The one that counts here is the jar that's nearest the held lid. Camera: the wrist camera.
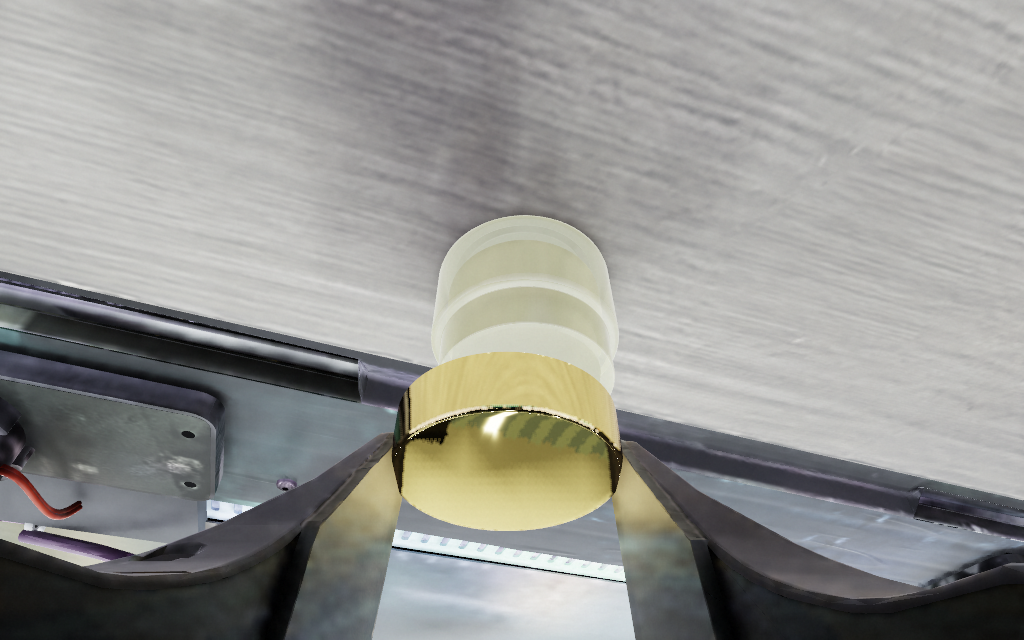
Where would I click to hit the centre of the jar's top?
(525, 385)

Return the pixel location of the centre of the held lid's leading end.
(506, 424)

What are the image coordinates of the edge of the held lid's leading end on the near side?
(504, 351)

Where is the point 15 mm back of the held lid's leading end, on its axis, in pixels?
(506, 476)

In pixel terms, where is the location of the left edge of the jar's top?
(436, 385)

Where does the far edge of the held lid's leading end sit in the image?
(508, 480)

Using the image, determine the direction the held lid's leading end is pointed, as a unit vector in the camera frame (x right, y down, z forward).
[0.00, -0.70, 0.71]

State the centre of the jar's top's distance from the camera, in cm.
15.6 cm

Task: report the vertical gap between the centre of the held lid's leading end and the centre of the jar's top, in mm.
12.7 mm

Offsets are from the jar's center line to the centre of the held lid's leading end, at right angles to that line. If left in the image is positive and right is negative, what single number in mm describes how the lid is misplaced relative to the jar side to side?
+5.0 mm

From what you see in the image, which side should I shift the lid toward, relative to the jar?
The right

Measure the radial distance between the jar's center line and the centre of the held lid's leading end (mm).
5.0 mm
